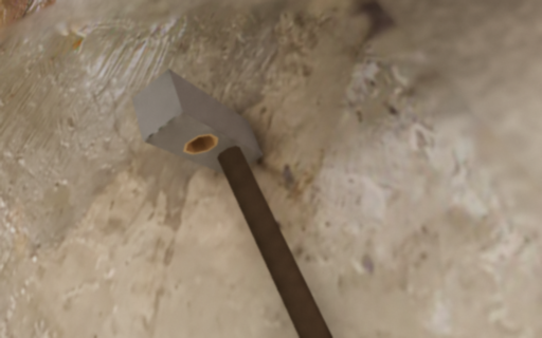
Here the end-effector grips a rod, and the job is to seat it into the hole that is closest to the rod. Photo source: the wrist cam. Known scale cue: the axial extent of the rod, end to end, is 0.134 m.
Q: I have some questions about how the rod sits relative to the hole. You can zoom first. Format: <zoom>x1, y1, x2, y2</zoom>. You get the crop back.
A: <zoom>150, 90, 290, 230</zoom>
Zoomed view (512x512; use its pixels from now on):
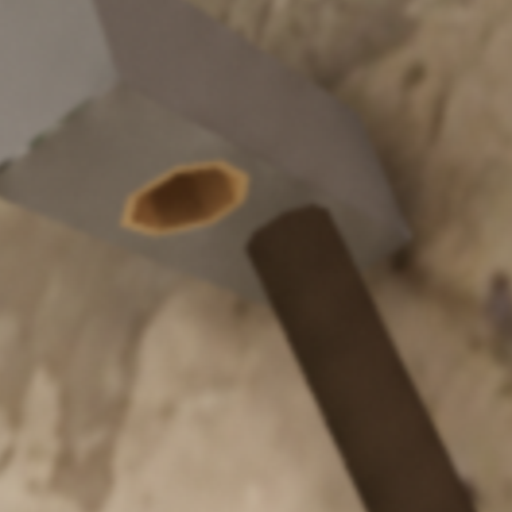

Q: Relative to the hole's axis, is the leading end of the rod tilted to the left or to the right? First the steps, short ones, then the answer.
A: Leading end at (286, 228)
30 mm back along its center line: (383, 431)
If it were straight, that would be at (361, 428)
The difference has a component of 20.5 px to the right
At about 8.27 px/mm, that's 20.5 / 8.27 = 2.5 mm
Its back end leans asin(2.5 / 30) = 5° that way, so its leading end points to the left
Answer: left

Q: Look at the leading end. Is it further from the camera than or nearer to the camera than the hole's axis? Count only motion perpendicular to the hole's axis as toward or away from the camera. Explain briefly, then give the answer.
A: Leading end at (286, 228), hole at (185, 200)
Gap along the axis ≈ 13.0 mm
Pushed straight in, it lands at (257, 150)
Its miss has a component of 24.6 px nearer to the camera
Scale that way ≈ 4.17 px/mm
Offset = 24.6 / 4.17 = 5.9 mm
Answer: nearer

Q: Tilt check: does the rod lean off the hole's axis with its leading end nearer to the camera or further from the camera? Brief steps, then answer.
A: Leading end at (286, 228)
30 mm back along its center line: (383, 431)
If it were straight, that would be at (361, 428)
The difference has a component of 13.3 px further from the camera
At about 3.18 px/mm, that's 13.3 / 3.18 = 4.2 mm
Its back end leans asin(4.2 / 30) = 8° that way, so its leading end points nearer to the camera
Answer: nearer

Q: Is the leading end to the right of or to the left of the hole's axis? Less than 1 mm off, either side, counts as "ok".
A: right

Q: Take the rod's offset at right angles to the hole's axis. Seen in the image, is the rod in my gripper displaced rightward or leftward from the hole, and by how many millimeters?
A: Rightward, 11.3 mm
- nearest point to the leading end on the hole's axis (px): (212, 278)
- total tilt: 9°
